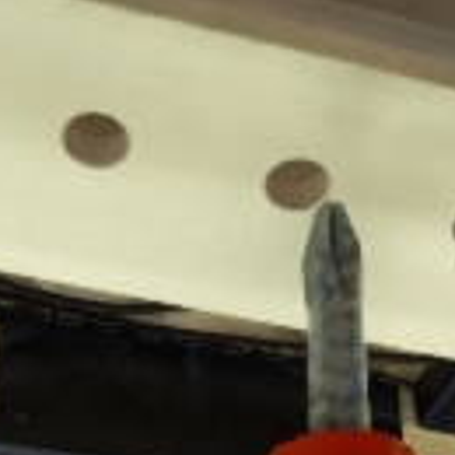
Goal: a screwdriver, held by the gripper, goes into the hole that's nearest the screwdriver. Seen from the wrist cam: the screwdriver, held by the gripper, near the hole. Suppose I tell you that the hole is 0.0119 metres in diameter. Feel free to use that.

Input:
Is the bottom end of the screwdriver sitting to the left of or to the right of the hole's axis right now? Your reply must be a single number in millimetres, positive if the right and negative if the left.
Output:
6.1

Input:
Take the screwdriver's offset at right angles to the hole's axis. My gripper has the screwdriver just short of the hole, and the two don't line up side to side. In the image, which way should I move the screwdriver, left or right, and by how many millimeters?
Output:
Left, 6.1 mm

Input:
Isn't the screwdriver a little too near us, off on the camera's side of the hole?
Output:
Yes

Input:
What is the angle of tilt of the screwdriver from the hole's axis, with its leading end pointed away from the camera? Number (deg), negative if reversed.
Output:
-9

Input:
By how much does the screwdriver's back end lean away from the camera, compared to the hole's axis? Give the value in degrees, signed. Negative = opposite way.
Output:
9

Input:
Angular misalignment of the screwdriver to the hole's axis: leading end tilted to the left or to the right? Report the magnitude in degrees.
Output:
0 deg

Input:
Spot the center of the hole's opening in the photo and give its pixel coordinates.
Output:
[297, 185]

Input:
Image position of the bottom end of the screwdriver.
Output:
[330, 206]

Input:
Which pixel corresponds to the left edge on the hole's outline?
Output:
[266, 188]

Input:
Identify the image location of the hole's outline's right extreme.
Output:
[328, 183]

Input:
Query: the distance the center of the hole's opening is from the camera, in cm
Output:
22.0 cm

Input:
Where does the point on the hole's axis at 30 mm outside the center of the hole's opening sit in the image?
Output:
[300, 301]

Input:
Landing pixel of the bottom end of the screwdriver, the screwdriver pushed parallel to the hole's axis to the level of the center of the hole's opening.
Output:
[328, 162]

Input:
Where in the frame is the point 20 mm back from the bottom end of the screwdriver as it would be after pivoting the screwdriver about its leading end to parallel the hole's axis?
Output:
[333, 286]

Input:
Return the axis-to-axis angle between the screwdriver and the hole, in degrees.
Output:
9
